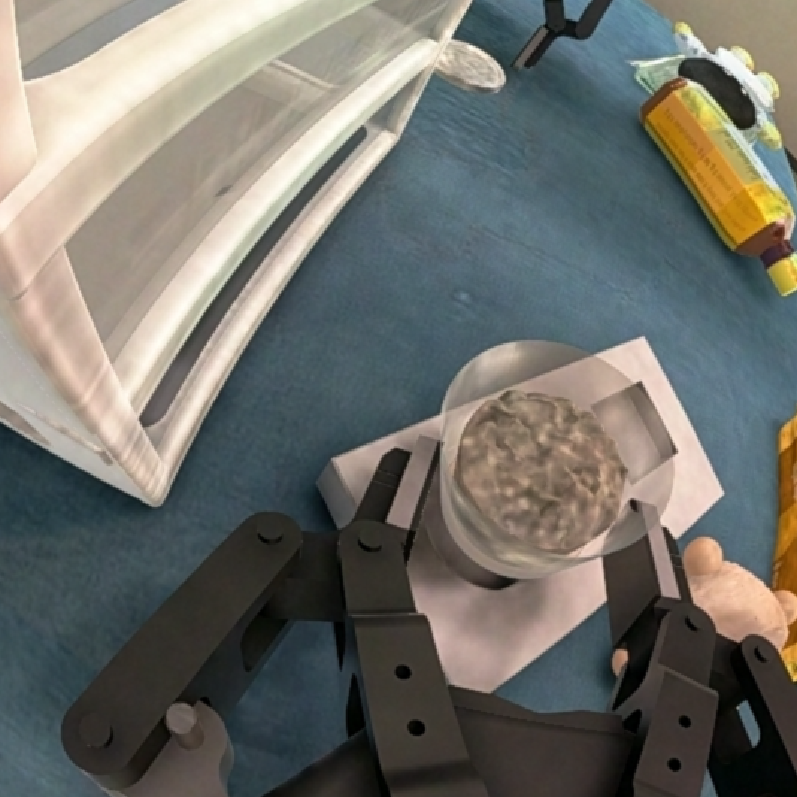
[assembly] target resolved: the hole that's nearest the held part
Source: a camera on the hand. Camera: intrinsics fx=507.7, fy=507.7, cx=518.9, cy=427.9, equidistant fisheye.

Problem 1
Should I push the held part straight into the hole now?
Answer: Not yet. Tilt the held part's rear end 16° down in the image and 8° away from the camera, pivoting on its leading end. Then push it straight in.

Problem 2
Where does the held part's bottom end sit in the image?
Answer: (518, 504)

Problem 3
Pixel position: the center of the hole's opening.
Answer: (497, 511)

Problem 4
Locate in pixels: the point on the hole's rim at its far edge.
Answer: (555, 488)

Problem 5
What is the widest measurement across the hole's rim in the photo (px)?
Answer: 156 px

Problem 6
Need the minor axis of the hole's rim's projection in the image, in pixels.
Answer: 135 px

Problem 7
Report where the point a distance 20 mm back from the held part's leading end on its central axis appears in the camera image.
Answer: (538, 474)

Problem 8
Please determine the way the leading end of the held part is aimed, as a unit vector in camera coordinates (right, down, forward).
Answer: [-0.28, 0.52, 0.80]

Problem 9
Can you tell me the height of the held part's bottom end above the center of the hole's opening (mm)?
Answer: 13 mm

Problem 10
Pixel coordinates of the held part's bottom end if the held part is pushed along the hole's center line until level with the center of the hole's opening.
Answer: (498, 512)

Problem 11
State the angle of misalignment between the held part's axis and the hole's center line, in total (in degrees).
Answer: 18°
